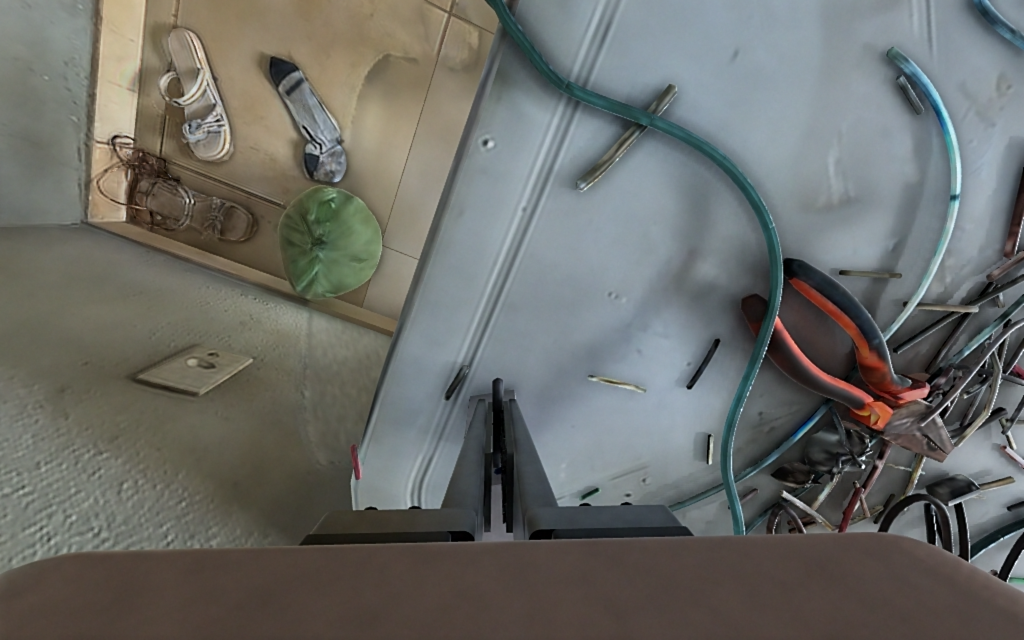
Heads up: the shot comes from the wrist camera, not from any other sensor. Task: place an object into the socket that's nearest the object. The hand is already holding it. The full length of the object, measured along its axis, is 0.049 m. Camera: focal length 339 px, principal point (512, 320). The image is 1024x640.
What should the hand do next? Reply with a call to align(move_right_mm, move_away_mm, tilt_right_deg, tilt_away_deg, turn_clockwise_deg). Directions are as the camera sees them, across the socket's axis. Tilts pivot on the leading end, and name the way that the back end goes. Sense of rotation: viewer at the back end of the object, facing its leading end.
align(2.1, -0.4, -8, 9, 0)
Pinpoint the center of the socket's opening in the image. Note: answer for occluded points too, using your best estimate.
(501, 469)
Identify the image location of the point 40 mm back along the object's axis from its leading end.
(497, 395)
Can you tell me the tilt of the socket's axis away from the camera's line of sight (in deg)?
51°
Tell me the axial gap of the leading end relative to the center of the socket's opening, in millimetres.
1 mm
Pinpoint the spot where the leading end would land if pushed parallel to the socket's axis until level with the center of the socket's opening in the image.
(496, 470)
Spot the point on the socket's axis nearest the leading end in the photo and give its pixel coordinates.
(501, 467)
